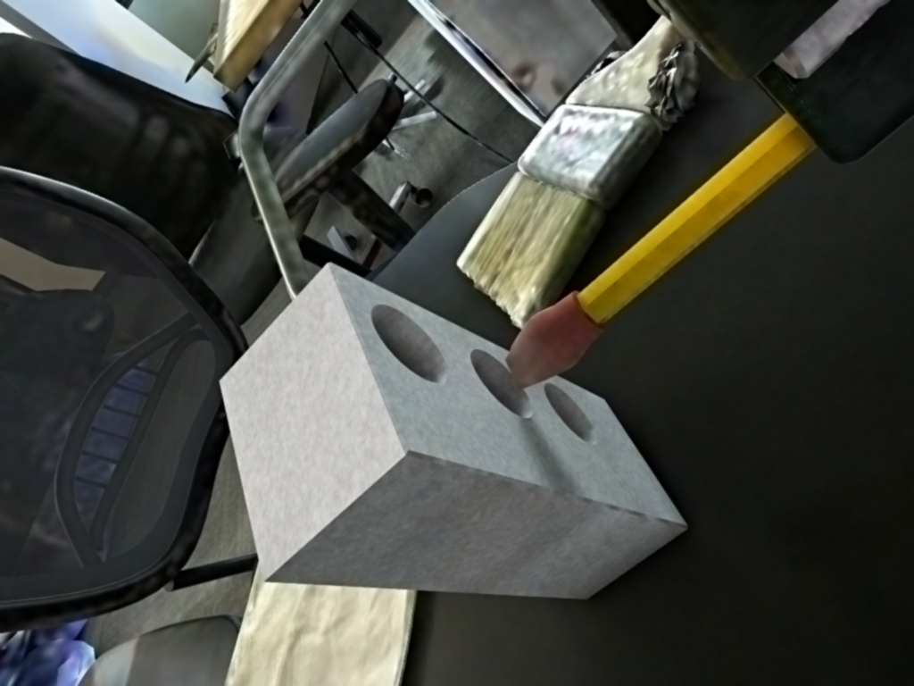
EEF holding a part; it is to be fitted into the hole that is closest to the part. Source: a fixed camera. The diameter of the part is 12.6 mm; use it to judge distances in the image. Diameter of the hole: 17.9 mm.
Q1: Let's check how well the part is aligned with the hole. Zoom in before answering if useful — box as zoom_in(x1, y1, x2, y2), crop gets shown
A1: zoom_in(430, 210, 740, 520)
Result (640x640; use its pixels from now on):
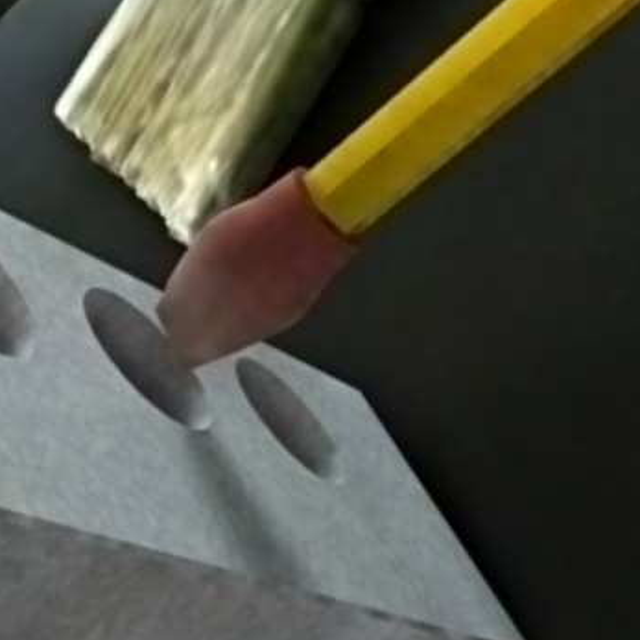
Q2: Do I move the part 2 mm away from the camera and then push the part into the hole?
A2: Not yet. That move goes the wrong way. Tilt the part's back end 9° away from the camera, pivoting on its leading end. Shift the part 2 mm towards the camera. Then guide it straight in.
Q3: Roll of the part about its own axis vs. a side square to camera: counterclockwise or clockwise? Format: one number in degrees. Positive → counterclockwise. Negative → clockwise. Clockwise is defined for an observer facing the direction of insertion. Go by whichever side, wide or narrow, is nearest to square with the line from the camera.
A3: -34
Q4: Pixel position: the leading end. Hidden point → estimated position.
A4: (171, 340)
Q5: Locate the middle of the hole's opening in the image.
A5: (148, 357)
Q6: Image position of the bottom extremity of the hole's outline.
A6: (209, 426)
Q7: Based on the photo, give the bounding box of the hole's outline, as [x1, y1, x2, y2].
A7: [83, 288, 211, 429]
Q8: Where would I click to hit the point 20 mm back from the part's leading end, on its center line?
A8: (319, 215)
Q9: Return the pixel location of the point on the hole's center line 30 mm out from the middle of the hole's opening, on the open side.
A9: (381, 151)
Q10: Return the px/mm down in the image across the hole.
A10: 10.2
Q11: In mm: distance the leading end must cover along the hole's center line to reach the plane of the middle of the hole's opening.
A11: 2 mm
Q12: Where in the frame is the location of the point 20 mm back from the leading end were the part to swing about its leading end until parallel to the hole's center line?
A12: (322, 207)
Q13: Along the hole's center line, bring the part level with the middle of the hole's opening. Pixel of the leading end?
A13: (155, 355)
